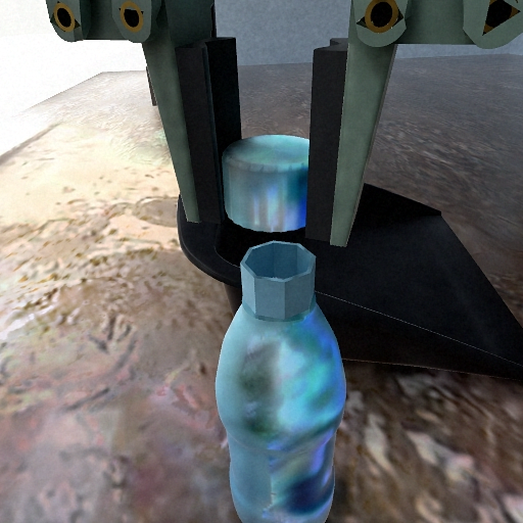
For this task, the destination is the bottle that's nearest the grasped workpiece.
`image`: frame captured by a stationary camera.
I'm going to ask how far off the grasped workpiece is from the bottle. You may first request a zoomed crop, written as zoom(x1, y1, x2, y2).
zoom(170, 130, 360, 320)
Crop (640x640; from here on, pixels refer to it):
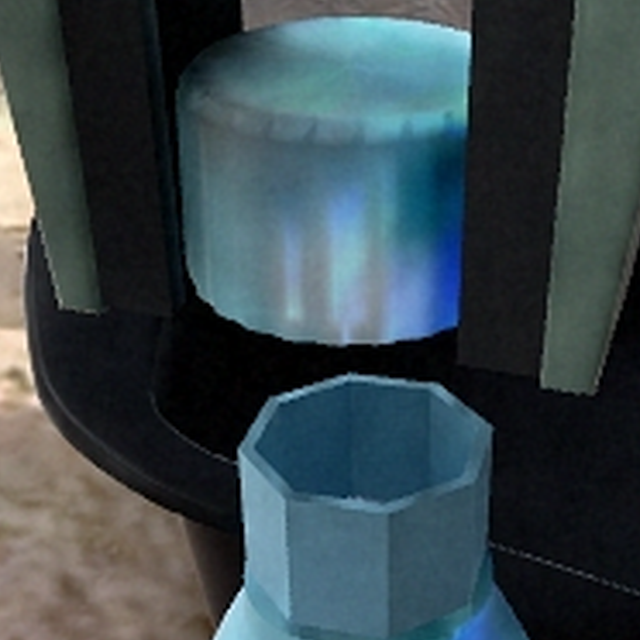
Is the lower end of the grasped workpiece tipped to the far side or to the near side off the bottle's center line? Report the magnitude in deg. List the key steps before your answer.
If it were straight, the grasped workpiece would be seen about 64° from end-on
It's seen about 63° from end-on
Its rear end leans 64 - 63 = 1° to the near side, so its lower end points to the far side
So: 1° to the far side
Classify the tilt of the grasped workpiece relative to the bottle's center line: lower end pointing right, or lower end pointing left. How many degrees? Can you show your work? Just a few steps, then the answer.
Lower end at [350, 264]
10 mm back along its center line: [350, 168]
If it were straight, that would be at [349, 167]
The difference has a component of 1.6 px right
At about 10.73 px/mm, that's 1.6 / 10.73 = 0.1 mm
Its rear end leans asin(0.1 / 10) = 1° that way, so its lower end points left
So: 1° left
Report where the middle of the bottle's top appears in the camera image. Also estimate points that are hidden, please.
[366, 437]
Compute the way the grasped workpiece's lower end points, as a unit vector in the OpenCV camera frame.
[0.02, 0.82, 0.57]
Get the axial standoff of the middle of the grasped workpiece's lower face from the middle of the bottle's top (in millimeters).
18.7
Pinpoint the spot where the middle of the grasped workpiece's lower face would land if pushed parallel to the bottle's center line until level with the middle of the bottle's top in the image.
[353, 425]
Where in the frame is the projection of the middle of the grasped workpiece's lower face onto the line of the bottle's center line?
[365, 275]
